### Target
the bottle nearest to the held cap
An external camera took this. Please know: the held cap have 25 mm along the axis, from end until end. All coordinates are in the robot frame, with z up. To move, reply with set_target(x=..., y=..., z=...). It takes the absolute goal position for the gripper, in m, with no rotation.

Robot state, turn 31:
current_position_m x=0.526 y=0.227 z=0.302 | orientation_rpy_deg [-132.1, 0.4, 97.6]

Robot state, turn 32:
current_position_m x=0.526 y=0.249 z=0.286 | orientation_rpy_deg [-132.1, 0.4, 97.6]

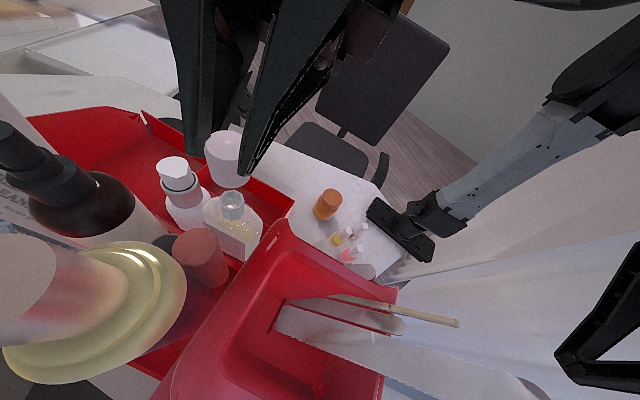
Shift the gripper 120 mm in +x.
set_target(x=0.646, y=0.249, z=0.286)

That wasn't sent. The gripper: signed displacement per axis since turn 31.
x=0.000 y=0.022 z=-0.016

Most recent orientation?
[-132.1, 0.4, 97.6]
